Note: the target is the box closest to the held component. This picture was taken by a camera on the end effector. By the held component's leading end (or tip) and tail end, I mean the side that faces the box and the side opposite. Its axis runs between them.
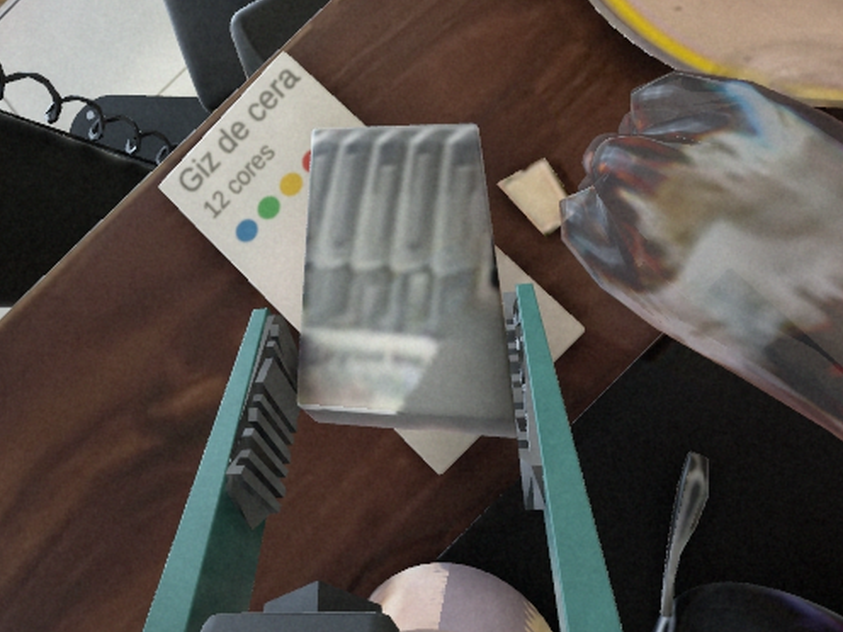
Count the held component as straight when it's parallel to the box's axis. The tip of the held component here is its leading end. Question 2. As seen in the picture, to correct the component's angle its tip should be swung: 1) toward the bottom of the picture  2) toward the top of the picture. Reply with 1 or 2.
2
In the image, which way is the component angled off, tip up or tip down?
Tip down
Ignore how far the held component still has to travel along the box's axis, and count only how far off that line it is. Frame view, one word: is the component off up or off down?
down
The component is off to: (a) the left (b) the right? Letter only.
b
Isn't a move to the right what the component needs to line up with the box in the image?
No
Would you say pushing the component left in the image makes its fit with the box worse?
No
